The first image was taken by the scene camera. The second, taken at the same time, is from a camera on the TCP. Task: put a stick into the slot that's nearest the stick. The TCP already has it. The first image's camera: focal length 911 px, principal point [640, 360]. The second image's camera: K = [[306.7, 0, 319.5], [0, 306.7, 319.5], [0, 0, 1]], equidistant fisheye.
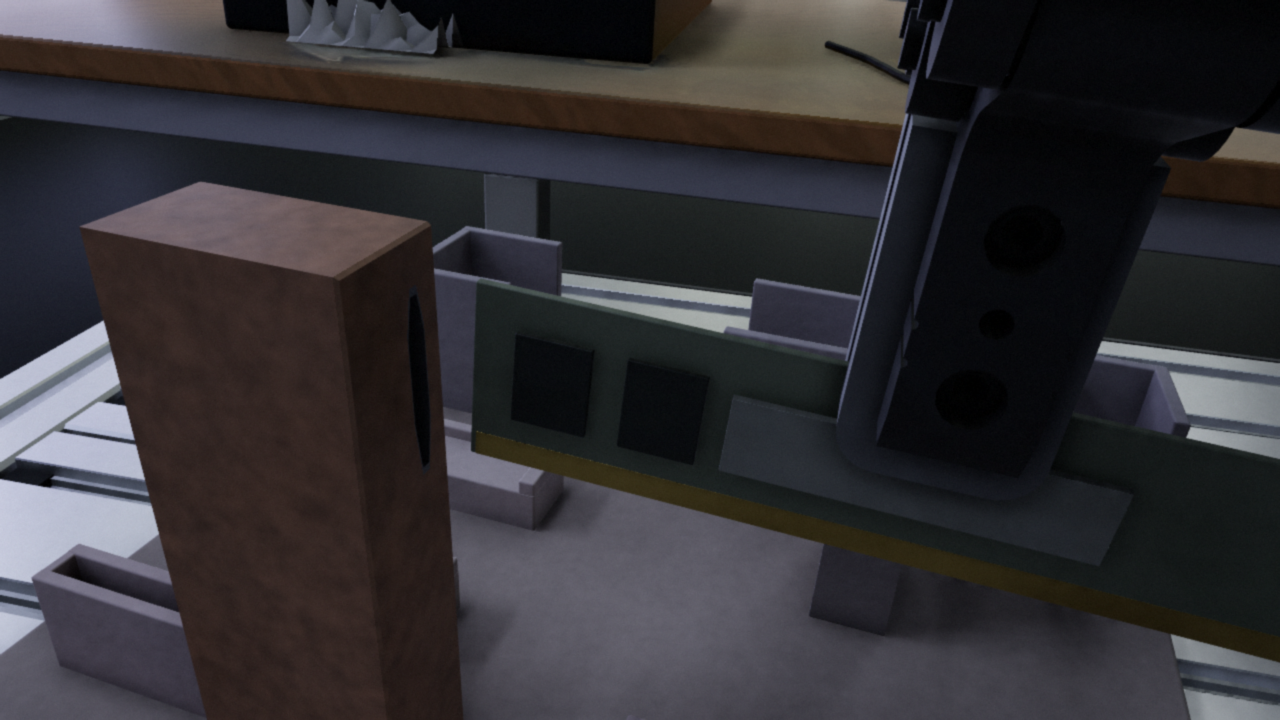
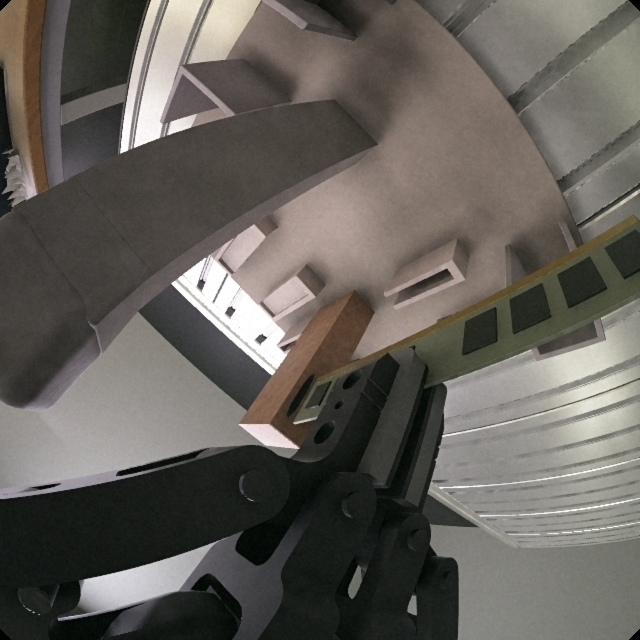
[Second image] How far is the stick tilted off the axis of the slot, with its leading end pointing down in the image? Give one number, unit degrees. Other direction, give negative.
6
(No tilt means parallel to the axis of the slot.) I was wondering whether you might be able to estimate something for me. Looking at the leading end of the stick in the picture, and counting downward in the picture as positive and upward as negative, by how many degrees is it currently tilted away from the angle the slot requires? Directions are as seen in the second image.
+6°
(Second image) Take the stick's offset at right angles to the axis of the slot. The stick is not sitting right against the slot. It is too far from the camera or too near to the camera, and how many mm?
Too near to the camera, by 3.1 mm.
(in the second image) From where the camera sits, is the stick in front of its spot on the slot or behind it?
in front
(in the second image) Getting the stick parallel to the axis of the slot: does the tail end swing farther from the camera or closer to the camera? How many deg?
0°
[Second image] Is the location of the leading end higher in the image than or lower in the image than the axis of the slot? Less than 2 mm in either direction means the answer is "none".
lower
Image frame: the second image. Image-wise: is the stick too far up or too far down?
Too far down
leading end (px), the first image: [474, 368]
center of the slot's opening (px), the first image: [420, 384]
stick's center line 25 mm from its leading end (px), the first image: [662, 414]
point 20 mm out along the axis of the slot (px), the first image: [558, 416]
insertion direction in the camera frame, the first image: [-0.94, -0.20, 0.27]
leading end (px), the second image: [306, 400]
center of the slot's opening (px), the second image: [301, 394]
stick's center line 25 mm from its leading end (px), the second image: [343, 387]
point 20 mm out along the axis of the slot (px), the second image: [327, 389]
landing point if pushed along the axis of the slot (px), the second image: [296, 401]
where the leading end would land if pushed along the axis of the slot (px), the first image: [417, 356]
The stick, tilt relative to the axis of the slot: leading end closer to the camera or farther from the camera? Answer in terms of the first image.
closer
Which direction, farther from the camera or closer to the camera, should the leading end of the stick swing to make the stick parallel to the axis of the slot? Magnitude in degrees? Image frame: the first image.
6° farther
